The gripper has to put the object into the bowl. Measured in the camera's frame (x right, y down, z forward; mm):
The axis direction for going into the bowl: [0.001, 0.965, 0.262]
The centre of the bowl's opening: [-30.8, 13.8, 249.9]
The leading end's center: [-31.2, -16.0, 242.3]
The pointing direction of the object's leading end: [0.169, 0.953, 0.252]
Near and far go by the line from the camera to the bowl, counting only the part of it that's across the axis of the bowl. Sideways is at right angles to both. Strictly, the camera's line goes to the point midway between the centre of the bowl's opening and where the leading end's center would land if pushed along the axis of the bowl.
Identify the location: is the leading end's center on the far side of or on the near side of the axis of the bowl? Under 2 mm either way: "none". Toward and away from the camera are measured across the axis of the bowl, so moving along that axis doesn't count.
none

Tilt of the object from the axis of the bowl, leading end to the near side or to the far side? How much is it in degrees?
2° to the near side

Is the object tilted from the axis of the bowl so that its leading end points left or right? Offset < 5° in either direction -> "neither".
Right
